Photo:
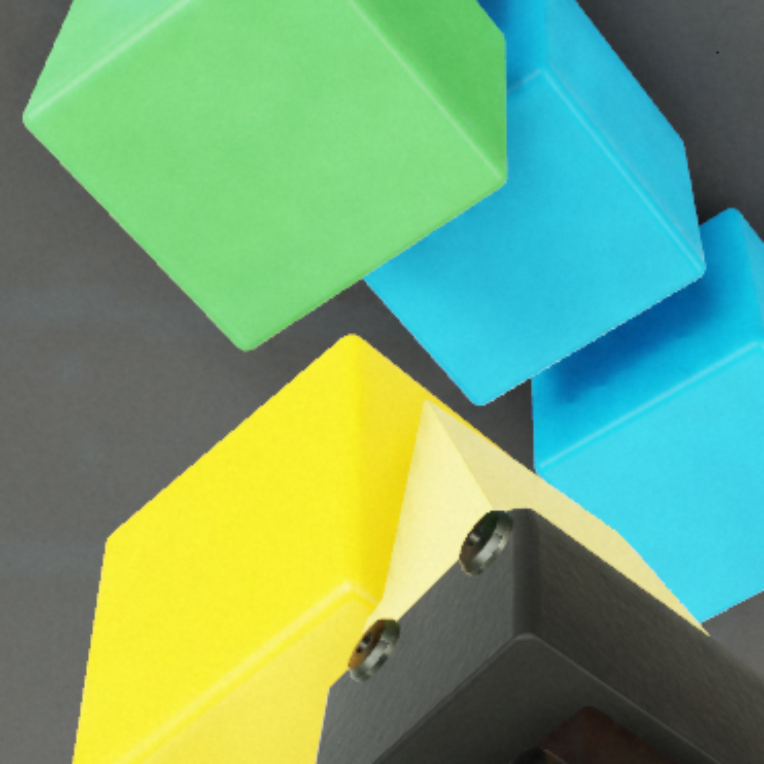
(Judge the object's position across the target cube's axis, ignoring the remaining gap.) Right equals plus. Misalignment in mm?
-13.2 mm
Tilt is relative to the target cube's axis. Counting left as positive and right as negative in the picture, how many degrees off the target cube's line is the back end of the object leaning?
-4°
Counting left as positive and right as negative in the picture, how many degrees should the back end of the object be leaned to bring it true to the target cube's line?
4°
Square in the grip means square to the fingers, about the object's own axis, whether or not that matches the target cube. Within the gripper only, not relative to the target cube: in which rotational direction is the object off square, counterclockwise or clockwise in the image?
Clockwise
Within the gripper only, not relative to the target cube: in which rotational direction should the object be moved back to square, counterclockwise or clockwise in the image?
Counterclockwise
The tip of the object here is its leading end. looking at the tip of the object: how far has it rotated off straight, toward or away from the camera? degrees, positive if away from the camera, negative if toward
-2°
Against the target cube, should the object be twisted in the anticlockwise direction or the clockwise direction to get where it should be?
clockwise
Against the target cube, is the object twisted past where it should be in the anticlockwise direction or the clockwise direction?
anticlockwise
